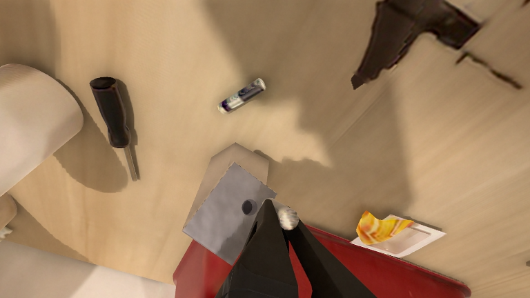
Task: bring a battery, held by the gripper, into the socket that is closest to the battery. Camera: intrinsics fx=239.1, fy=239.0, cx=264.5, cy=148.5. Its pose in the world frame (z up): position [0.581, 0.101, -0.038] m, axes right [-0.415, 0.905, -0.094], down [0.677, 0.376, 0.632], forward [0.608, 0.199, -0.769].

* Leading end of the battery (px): [268, 205]
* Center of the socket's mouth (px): [249, 207]
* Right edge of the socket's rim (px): [257, 207]
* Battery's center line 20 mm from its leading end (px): [276, 210]
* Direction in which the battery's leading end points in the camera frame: [-0.21, 0.07, 0.98]

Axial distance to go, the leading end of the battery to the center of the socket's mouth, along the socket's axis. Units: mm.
Can't tell exactly from nearly end-on: about 8 to 26 mm. A look from the side would help.
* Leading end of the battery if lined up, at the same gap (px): [254, 207]
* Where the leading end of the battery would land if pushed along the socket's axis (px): [262, 205]

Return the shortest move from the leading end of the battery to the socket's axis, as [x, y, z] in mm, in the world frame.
[2.6, -8.8, 3.7]

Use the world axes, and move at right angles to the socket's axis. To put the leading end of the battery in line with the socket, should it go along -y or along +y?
-y

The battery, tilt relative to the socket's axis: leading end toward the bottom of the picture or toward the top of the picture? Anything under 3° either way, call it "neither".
Up

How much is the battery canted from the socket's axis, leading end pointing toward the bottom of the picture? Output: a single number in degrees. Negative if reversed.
-9

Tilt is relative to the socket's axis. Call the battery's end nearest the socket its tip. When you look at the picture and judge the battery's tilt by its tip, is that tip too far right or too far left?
The tip is too far right.

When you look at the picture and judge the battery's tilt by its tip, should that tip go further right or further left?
The tip should go further left.
